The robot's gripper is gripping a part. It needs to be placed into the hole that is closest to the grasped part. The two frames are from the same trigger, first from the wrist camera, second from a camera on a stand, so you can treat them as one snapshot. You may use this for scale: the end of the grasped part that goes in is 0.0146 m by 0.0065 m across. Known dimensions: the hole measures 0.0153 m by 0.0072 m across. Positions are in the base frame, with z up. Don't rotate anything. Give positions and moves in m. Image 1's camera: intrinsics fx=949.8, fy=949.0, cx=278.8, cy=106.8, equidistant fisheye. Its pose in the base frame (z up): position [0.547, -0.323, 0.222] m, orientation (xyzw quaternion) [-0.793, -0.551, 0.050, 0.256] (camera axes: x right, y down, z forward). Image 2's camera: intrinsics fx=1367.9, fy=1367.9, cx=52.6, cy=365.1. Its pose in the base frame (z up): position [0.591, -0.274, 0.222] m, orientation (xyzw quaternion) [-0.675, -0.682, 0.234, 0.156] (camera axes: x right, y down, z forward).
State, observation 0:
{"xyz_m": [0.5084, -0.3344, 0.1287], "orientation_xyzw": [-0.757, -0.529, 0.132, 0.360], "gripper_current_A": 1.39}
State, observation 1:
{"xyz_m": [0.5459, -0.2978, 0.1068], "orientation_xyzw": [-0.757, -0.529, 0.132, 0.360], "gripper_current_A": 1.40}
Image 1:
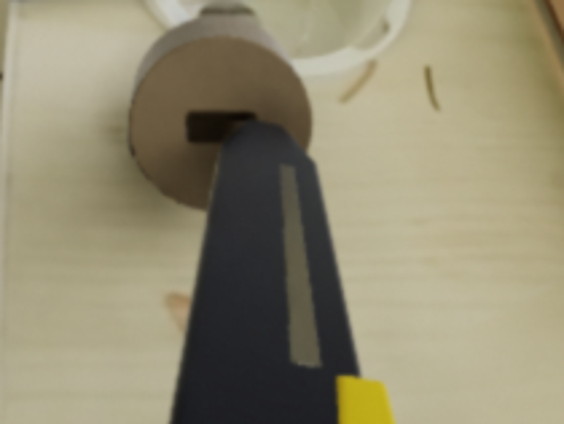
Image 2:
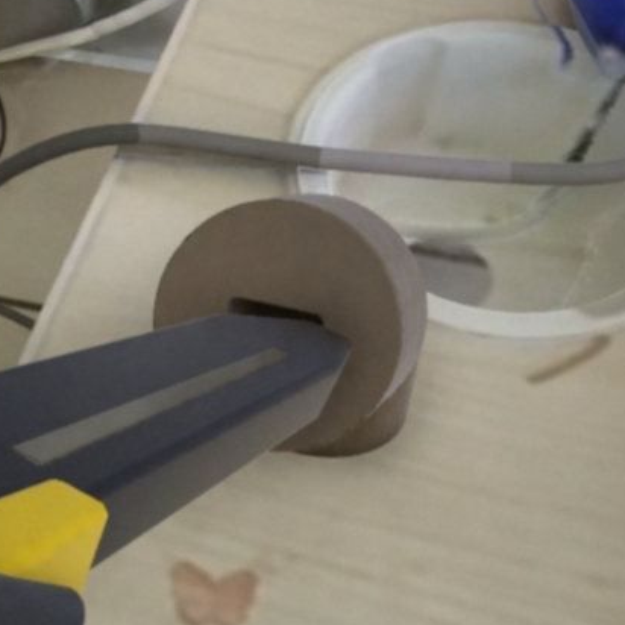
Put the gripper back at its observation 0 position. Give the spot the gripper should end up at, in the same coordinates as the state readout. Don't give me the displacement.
[0.5084, -0.3344, 0.1287]
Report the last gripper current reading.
1.40 A
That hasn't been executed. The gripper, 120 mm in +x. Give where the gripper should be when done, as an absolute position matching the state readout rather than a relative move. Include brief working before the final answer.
Now at [0.5459, -0.2978, 0.1068]
Move by [0.1200, 0.0000, 0.0000]
x: 0.5459 + 0.1200 = 0.6659
y: -0.2978 + 0.0000 = -0.2978
z: 0.1068 + 0.0000 = 0.1068
So: [0.6659, -0.2978, 0.1068]
